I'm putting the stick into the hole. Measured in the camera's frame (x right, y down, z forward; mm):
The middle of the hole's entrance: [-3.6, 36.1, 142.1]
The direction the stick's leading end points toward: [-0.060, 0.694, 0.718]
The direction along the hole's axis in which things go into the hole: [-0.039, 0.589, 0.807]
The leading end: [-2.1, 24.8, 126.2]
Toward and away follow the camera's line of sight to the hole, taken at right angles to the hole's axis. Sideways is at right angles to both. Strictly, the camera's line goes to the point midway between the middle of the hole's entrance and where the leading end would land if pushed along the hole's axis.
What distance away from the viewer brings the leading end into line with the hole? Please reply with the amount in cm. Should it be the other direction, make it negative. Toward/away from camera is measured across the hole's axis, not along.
0.02

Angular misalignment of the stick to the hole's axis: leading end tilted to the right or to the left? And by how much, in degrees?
Left, 1 degree

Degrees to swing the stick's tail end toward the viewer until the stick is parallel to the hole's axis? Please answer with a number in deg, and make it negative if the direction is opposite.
8

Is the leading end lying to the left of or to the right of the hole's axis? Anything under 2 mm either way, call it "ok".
ok
